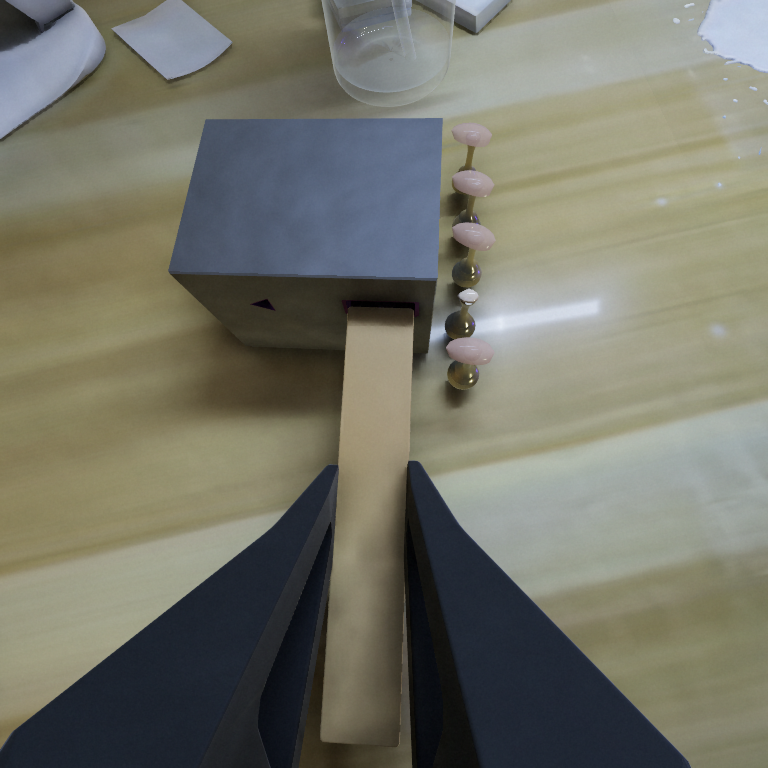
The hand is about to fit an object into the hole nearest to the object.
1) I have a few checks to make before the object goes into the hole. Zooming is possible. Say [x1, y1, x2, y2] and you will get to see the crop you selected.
[180, 190, 530, 540]
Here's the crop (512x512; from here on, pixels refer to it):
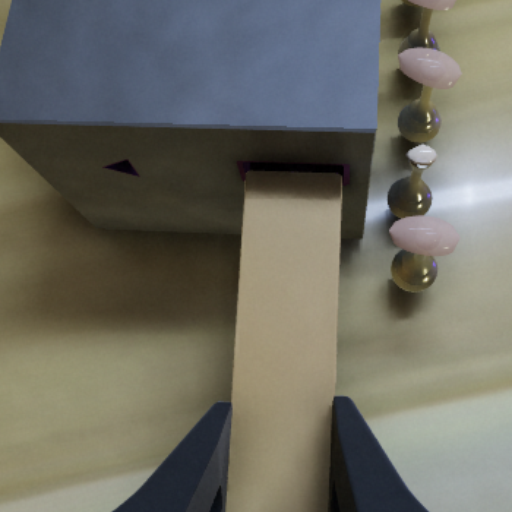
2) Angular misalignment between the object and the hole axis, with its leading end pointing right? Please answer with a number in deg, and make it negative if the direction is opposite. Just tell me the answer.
-1
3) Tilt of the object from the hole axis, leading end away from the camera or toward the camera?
toward
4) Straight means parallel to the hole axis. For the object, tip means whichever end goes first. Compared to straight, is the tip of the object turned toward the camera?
Yes
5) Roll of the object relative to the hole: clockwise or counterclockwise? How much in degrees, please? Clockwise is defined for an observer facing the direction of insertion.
2° clockwise
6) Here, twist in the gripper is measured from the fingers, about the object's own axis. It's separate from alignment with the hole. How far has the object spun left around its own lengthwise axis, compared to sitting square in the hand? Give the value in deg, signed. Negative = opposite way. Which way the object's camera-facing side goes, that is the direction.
+2
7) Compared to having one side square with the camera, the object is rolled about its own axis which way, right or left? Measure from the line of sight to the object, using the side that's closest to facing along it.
left
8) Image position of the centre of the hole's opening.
(293, 173)
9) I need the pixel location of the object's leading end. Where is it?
(294, 177)
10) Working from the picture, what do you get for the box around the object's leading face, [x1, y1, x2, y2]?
[245, 169, 342, 185]
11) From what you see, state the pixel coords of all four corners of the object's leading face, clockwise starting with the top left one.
(245, 169), (342, 172), (341, 185), (249, 182)
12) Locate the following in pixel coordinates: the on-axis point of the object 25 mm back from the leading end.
(288, 296)
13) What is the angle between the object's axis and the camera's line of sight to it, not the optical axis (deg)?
69
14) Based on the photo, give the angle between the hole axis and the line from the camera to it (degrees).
63
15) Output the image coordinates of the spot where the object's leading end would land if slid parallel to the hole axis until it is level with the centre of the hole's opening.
(294, 172)
